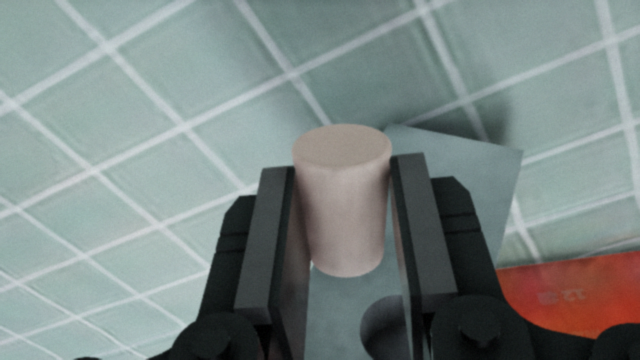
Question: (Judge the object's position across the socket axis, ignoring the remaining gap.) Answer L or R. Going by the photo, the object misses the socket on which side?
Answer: L
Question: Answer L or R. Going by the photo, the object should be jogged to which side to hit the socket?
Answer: R
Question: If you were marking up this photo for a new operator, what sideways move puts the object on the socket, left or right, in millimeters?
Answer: Right, 13 mm
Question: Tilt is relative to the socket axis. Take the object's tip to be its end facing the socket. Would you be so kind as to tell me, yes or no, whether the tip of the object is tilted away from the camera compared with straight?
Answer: No
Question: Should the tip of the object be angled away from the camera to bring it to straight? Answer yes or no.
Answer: yes
